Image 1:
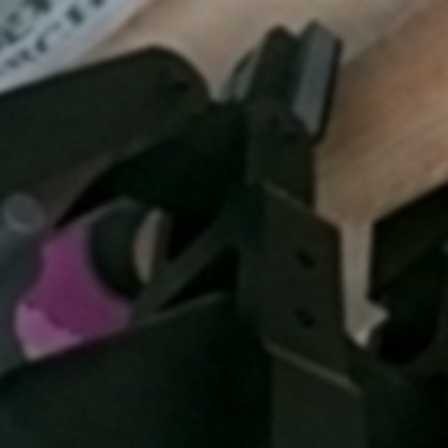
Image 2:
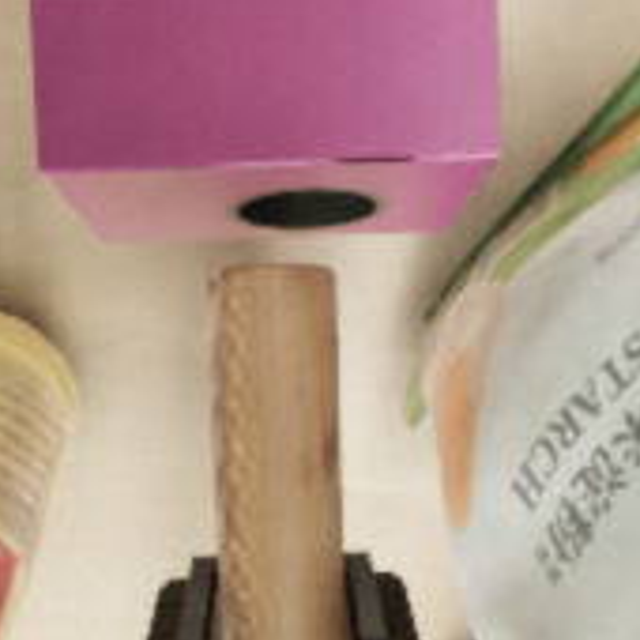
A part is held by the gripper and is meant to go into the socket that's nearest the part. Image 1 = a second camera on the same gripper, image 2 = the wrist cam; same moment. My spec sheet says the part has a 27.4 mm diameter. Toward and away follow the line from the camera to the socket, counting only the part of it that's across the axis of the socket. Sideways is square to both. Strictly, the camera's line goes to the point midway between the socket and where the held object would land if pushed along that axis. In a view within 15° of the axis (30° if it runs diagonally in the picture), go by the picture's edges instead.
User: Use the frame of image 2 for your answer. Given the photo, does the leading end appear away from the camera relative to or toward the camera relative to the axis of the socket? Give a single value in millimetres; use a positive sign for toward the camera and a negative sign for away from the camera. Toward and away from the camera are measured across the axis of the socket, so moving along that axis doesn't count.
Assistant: +0.9
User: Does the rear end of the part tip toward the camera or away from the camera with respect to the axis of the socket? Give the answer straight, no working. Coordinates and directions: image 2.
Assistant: Away
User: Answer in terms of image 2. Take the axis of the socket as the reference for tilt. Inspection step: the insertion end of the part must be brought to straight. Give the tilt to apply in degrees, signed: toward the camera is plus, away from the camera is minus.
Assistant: -4°
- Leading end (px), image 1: (182, 258)
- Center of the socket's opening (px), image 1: (141, 250)
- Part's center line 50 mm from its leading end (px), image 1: (287, 191)
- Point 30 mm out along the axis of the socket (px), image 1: (187, 221)
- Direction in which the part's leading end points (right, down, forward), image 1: [-0.51, 0.44, 0.74]
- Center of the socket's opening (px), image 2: (306, 210)
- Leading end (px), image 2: (270, 271)
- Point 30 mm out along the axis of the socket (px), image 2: (311, 356)
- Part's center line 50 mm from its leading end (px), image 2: (278, 509)
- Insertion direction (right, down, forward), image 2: [-0.04, -1.00, -0.07]
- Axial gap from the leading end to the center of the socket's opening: 12.4 mm
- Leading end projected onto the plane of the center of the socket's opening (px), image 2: (268, 211)
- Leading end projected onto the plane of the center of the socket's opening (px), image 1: (164, 269)
